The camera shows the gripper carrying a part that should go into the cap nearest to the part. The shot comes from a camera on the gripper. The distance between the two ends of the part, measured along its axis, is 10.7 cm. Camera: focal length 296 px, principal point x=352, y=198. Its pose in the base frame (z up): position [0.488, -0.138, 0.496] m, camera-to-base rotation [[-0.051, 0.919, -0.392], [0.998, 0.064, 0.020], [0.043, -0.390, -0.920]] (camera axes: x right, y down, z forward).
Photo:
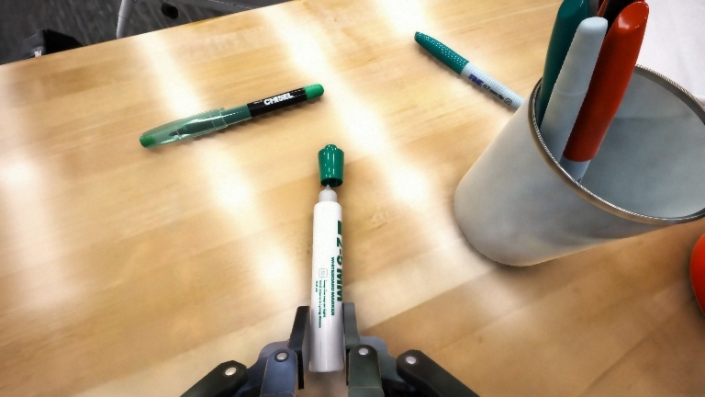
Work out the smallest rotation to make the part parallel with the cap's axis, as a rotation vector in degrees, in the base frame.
[0, 1, 1]

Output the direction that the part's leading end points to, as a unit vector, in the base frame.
[-1.00, -0.08, -0.01]

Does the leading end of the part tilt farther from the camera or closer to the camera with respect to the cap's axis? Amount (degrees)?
Farther, 1°

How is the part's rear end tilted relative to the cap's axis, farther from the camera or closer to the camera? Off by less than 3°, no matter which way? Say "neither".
neither

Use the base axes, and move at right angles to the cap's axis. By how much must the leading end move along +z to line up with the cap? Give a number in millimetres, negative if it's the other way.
1.5

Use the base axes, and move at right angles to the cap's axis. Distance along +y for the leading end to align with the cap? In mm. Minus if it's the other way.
2.6

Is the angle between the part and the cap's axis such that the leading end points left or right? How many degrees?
Right, 1°

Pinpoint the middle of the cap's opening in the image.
x=331, y=182

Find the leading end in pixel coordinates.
x=327, y=184

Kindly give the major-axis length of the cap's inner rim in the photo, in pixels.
21 px

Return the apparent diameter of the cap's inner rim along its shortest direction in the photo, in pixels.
9 px

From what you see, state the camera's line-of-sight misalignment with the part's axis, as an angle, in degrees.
64°

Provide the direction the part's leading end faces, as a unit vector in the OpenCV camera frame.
[-0.03, -0.92, 0.40]

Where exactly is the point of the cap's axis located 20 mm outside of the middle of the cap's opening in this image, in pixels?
x=332, y=211

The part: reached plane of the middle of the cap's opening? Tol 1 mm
Yes

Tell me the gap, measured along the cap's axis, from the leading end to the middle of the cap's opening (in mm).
0.6 mm

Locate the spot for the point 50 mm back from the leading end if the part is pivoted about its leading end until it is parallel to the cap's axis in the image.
x=329, y=260

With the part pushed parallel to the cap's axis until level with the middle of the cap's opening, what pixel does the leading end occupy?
x=327, y=183

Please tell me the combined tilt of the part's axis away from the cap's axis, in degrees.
2°
